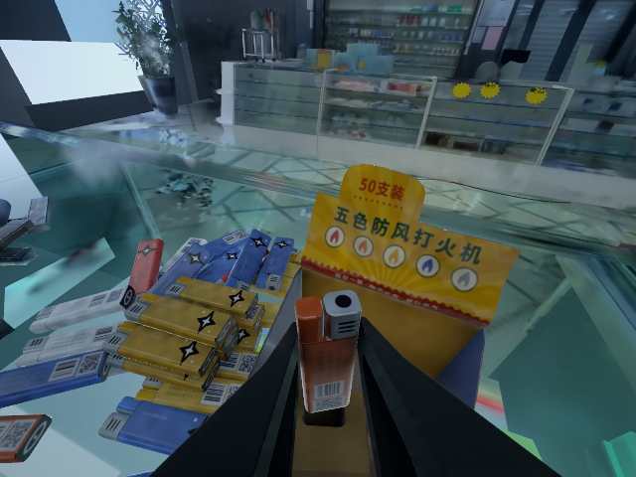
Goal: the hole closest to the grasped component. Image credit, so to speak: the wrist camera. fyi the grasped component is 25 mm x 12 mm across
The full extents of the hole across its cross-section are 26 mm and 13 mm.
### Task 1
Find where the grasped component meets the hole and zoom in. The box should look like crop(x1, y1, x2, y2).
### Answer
crop(240, 310, 400, 470)
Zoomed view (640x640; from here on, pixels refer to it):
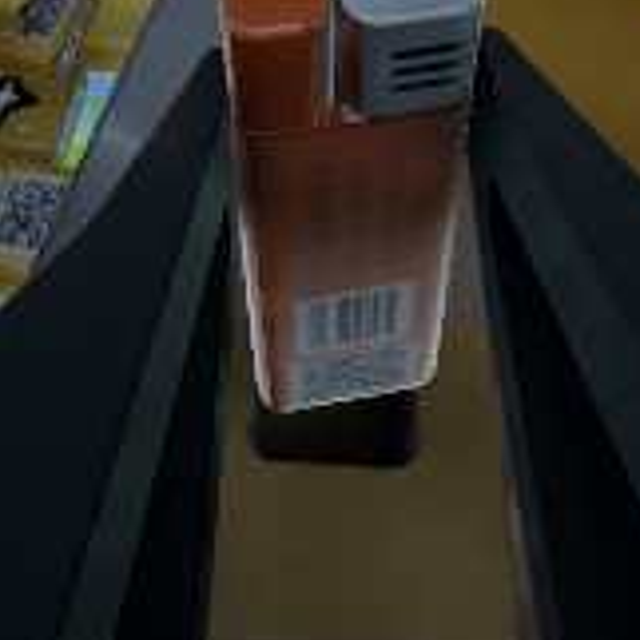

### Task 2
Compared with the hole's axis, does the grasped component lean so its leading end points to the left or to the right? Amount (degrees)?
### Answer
right, 3.6°

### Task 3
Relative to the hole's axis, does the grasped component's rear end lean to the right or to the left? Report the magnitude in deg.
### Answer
left, 3.6°

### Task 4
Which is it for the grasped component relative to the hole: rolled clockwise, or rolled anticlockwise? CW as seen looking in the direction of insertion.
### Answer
anticlockwise

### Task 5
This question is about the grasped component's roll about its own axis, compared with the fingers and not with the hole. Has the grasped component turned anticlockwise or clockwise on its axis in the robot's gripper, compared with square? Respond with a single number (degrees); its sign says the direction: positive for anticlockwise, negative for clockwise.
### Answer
8.8

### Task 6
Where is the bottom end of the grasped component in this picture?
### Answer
[344, 352]

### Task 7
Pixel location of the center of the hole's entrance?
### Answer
[334, 414]

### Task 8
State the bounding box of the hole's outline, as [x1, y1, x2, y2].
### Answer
[245, 362, 420, 470]

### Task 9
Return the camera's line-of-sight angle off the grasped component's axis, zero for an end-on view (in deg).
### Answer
21.5°

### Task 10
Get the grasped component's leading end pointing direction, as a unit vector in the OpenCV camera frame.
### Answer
[0.02, 0.80, 0.60]

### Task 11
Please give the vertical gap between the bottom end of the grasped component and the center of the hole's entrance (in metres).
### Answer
0.021 m

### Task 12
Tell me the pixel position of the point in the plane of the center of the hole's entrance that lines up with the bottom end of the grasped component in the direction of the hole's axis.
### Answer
[334, 412]

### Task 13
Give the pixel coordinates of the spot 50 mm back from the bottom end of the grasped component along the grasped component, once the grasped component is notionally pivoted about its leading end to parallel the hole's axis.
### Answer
[374, 162]
